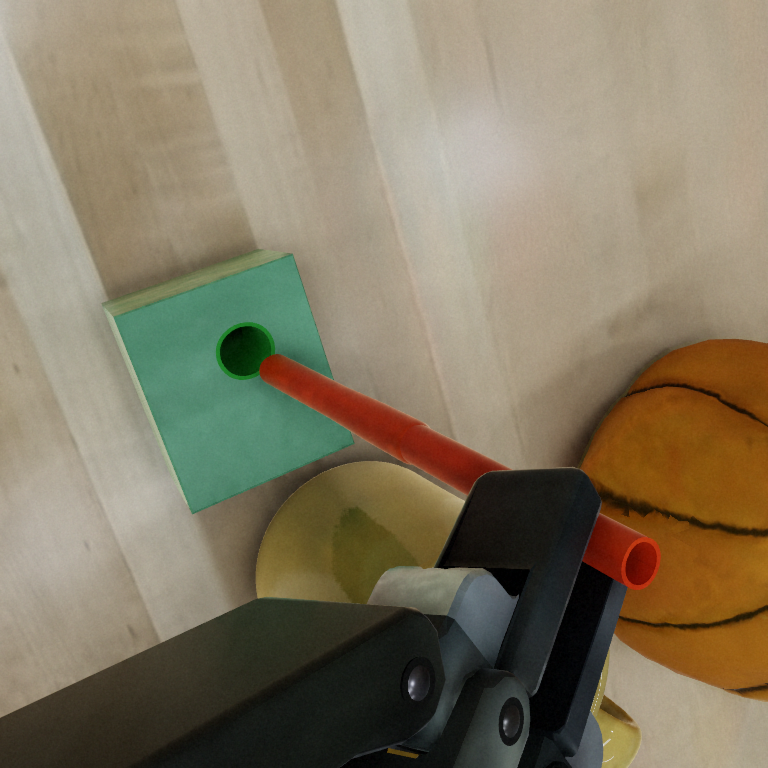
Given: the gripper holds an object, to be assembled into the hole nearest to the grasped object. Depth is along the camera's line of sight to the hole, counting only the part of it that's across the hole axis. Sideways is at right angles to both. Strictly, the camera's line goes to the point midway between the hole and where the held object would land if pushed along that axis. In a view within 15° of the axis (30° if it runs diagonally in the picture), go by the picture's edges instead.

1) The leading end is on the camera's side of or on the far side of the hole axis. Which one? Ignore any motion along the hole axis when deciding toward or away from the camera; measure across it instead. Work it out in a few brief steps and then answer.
Leading end at [274, 369], hole at [245, 351]
Gap along the axis ≈ 3.4 mm
Pushed straight in, it lands at [271, 367]
Its miss has a component of 30.6 px away from the camera
Scale that way ≈ 3.19 px/mm
Offset = 30.6 / 3.19 = 9.6 mm
Answer: Far side
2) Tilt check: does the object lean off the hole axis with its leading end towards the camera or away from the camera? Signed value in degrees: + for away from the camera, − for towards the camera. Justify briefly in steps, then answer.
Leading end at [274, 369]
50 mm back along its center line: [348, 408]
If it were straight, that would be at [328, 401]
The difference has a component of 21.8 px away from the camera
At about 3.68 px/mm, that's 21.8 / 3.68 = 5.9 mm
Its tail end leans asin(5.9 / 50) = 7° that way, so its leading end points towards the camera
Answer: -7
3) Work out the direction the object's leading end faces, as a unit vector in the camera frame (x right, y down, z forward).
[-0.48, -0.21, 0.85]
